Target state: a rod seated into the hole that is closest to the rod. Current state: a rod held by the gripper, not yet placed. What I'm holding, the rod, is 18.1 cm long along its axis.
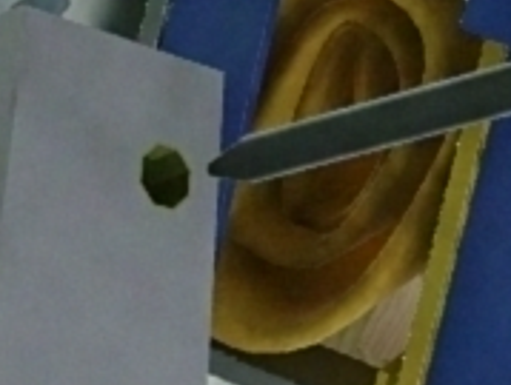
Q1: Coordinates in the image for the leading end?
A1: (211, 169)

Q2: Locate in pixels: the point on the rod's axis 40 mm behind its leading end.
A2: (435, 108)

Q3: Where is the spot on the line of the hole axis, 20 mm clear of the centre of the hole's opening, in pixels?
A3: (266, 137)

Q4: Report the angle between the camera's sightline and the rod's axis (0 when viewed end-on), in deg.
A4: 46 degrees

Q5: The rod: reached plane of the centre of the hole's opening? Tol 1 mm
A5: no

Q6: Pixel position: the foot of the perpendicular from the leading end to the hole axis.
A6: (225, 153)

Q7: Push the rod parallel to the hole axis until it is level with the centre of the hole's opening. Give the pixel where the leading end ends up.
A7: (151, 192)

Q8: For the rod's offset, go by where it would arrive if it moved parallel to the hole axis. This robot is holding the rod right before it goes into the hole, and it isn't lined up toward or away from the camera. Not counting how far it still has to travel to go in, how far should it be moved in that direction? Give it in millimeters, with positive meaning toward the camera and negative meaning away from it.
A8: -4 mm

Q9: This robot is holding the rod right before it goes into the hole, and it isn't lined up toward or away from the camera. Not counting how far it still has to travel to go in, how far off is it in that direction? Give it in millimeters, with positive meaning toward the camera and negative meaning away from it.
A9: +4 mm

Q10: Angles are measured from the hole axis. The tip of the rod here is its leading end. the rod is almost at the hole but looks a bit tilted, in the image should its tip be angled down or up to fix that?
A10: its tip should be angled down.

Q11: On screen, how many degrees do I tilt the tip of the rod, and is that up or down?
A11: 4°, down
